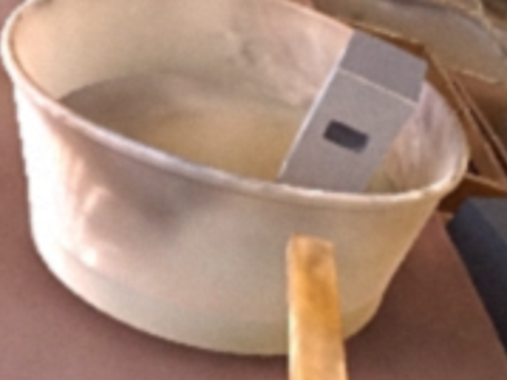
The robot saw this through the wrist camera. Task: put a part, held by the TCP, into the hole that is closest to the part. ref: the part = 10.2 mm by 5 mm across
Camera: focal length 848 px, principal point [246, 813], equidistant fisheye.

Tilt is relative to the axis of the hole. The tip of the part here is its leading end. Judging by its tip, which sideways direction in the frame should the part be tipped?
Right

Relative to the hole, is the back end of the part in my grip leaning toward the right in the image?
Yes

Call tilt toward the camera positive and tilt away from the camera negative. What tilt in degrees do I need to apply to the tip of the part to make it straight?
+8°
